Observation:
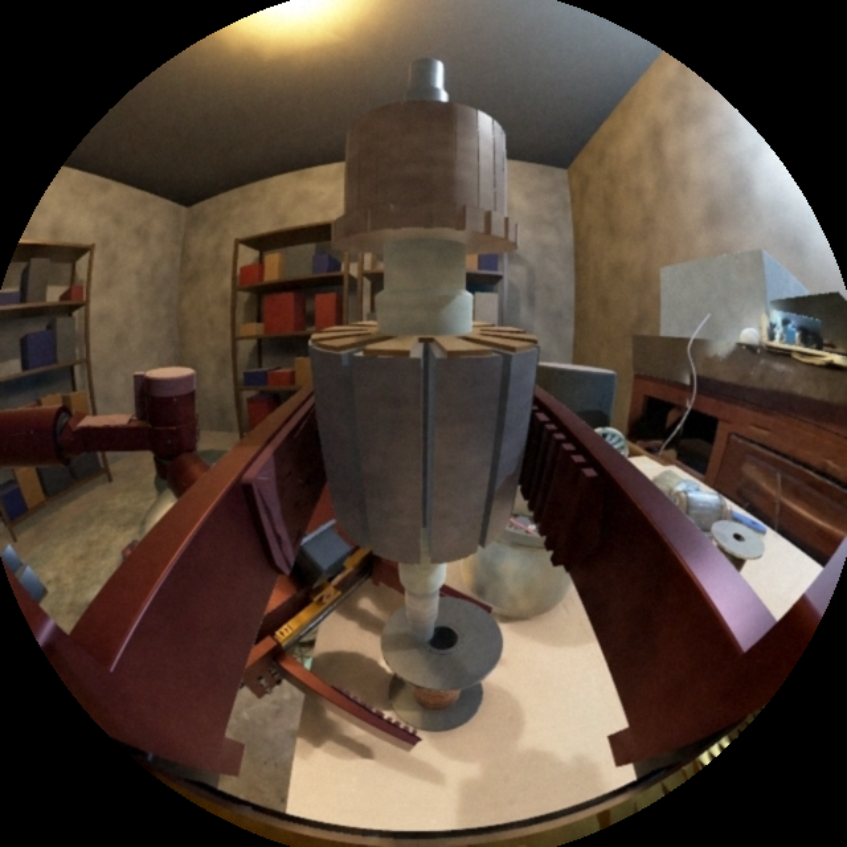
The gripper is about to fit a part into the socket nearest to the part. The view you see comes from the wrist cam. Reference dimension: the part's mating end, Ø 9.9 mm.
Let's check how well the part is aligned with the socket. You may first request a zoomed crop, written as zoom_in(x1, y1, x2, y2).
zoom_in(380, 550, 520, 690)
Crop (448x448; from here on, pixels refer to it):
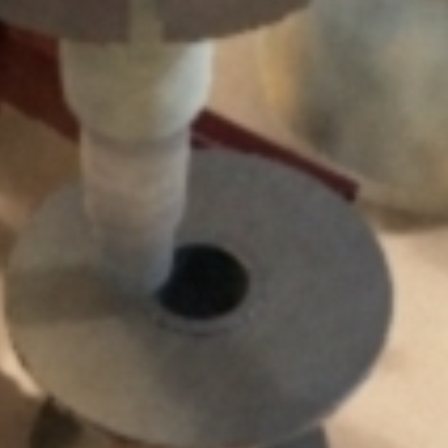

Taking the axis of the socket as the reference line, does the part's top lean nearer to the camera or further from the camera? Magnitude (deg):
10 degrees nearer

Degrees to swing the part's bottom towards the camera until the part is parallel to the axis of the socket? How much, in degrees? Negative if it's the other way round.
+10

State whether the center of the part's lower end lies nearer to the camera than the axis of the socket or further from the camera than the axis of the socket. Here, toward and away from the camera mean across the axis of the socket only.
Nearer

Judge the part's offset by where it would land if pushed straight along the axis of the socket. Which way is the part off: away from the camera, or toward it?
toward

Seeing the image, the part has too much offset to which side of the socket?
The left

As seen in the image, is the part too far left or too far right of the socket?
Too far left

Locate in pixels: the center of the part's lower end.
[134, 267]

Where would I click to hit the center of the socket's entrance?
[199, 280]

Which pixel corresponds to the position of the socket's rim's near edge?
[198, 319]

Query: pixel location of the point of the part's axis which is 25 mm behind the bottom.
[134, 178]

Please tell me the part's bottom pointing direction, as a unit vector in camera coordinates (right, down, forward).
[-0.01, 0.91, 0.42]

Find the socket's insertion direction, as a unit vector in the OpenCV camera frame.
[-0.02, 0.96, 0.26]

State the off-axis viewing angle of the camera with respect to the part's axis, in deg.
26

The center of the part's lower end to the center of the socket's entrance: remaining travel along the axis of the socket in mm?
5.6 mm

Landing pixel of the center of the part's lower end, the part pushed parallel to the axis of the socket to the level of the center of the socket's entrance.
[133, 288]

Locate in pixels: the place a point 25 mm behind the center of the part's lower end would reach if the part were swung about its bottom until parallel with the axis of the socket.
[137, 151]

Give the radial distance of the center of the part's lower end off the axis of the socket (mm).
9.4
